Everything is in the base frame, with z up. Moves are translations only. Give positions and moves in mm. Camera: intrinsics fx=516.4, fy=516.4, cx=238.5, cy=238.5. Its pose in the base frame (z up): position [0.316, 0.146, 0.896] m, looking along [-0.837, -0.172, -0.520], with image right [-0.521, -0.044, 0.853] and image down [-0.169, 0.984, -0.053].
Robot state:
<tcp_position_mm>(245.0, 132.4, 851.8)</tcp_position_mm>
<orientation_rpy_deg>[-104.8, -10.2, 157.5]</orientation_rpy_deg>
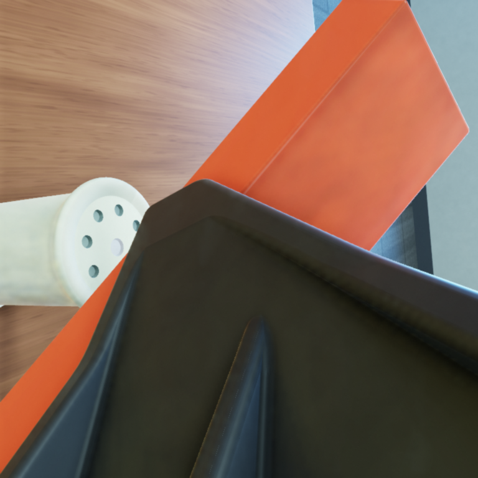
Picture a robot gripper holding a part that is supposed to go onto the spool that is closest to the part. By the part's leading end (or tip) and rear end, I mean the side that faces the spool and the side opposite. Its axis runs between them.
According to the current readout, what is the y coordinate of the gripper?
132.4
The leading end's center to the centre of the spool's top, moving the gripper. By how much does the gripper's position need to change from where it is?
(-4.2, -3.1, -28.7)
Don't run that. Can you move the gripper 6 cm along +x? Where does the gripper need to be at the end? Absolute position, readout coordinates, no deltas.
(305.0, 132.4, 851.8)
